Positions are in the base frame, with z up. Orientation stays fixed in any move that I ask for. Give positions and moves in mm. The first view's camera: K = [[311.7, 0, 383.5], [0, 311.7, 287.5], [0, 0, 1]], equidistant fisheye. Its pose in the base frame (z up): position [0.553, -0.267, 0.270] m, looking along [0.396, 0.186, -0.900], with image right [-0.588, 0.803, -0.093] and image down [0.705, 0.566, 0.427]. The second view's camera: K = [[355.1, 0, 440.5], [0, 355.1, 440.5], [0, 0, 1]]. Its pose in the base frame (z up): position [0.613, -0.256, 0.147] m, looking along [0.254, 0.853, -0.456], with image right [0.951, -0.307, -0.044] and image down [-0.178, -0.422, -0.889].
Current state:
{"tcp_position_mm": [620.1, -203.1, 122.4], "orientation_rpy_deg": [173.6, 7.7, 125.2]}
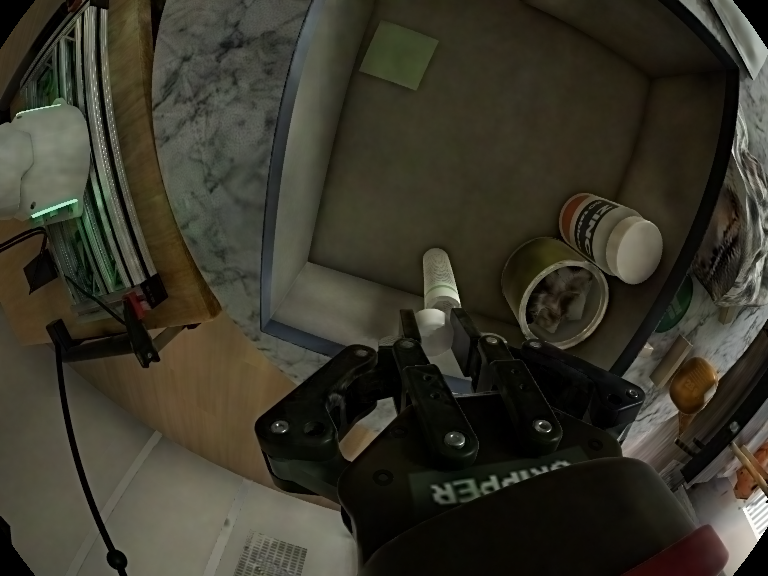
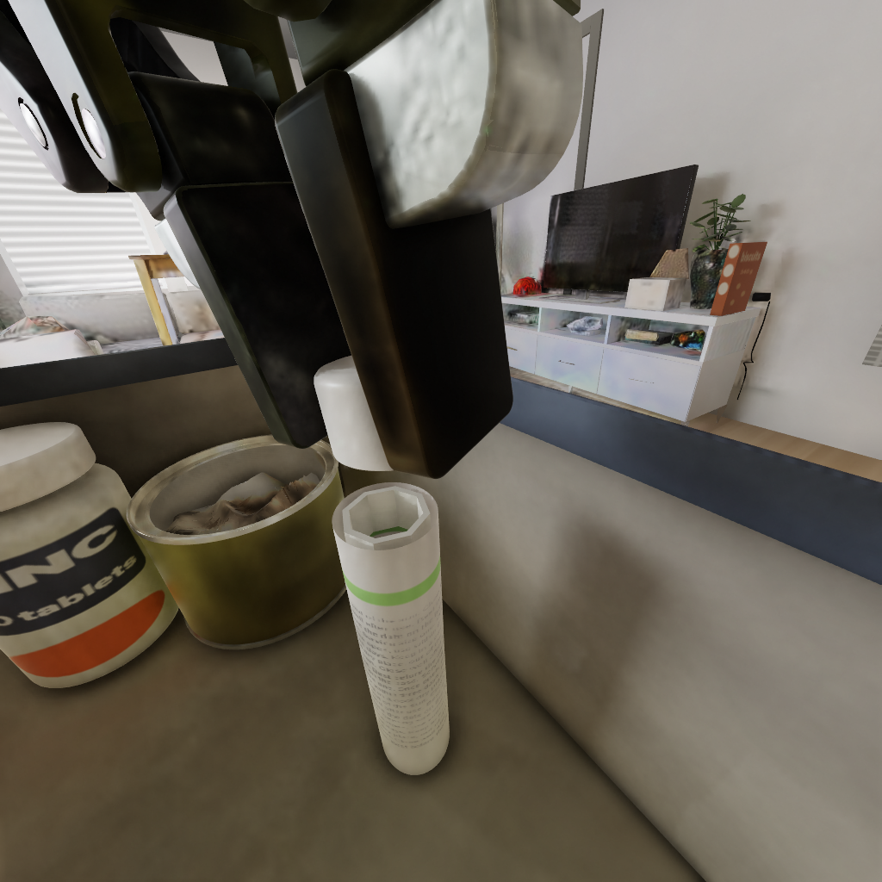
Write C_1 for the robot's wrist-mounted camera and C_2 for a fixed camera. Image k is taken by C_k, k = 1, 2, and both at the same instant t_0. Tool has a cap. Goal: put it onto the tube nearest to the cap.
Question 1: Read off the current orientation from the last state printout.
[173.6, 7.7, 125.2]
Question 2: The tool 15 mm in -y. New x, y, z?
[620.1, -218.1, 122.4]
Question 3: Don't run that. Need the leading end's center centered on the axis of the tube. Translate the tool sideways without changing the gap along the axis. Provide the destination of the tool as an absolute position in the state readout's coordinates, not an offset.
[616.1, -193.9, 122.4]
